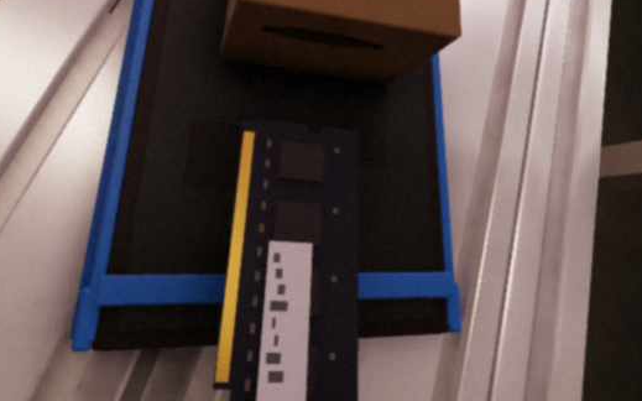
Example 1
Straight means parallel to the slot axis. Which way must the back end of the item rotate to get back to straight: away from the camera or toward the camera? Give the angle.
Away from the camera, 6°
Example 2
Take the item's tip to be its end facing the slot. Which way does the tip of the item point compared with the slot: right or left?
Left
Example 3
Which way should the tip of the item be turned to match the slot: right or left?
Right
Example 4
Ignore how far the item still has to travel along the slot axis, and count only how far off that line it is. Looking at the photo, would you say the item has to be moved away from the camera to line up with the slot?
Yes
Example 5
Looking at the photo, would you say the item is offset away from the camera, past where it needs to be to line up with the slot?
No
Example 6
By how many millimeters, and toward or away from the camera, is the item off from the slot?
2 mm toward the camera.
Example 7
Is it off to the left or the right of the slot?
left
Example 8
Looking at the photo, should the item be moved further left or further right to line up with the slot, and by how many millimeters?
Further right, 4 mm
